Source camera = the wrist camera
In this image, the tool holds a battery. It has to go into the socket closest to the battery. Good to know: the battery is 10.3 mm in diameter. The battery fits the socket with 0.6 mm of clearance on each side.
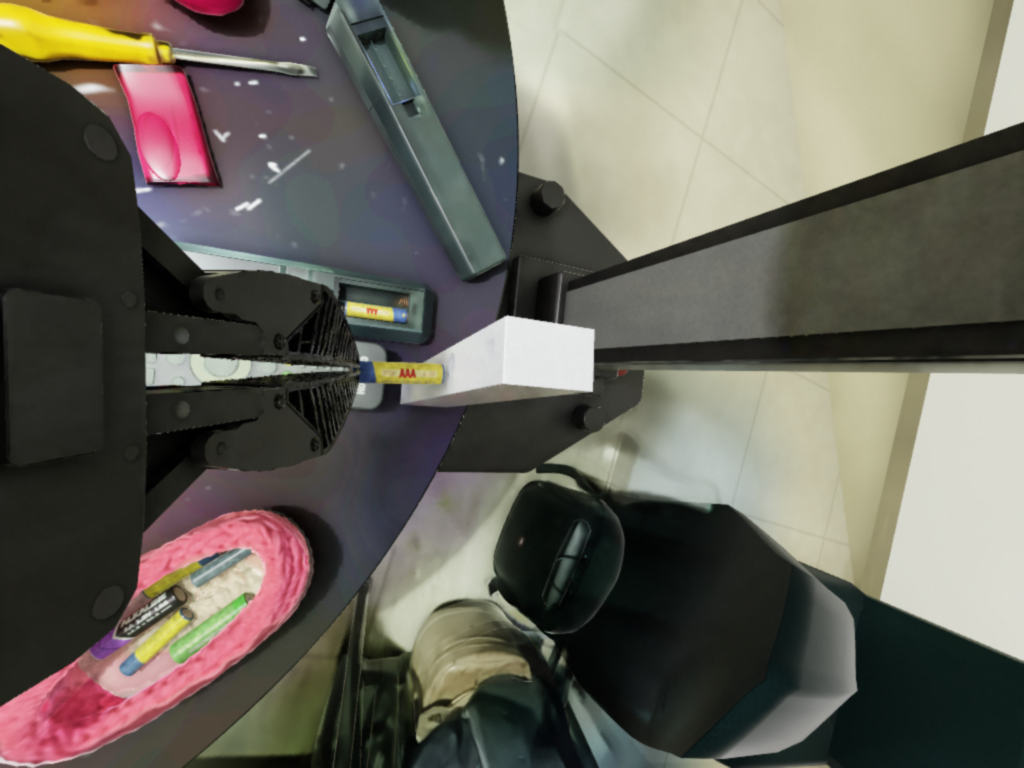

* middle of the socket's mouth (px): (451, 364)
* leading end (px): (442, 374)
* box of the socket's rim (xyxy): [448, 352, 455, 376]
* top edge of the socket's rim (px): (452, 352)
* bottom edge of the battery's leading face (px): (442, 384)
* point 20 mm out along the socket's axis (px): (410, 360)
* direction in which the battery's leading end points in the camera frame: [0.93, 0.02, 0.38]
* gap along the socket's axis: 0.002 m
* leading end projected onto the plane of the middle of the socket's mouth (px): (446, 374)
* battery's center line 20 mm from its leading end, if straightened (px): (402, 370)
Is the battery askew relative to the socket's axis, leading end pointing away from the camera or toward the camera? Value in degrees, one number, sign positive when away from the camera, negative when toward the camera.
-1
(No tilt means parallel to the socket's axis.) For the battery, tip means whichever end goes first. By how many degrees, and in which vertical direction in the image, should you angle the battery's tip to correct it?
4° down
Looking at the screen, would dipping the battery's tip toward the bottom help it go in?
Yes
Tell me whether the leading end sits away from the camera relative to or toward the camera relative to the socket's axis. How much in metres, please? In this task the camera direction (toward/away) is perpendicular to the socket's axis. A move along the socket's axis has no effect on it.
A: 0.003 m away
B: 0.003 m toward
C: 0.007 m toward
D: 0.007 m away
D
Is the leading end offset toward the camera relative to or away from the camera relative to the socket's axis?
away
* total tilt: 4 deg
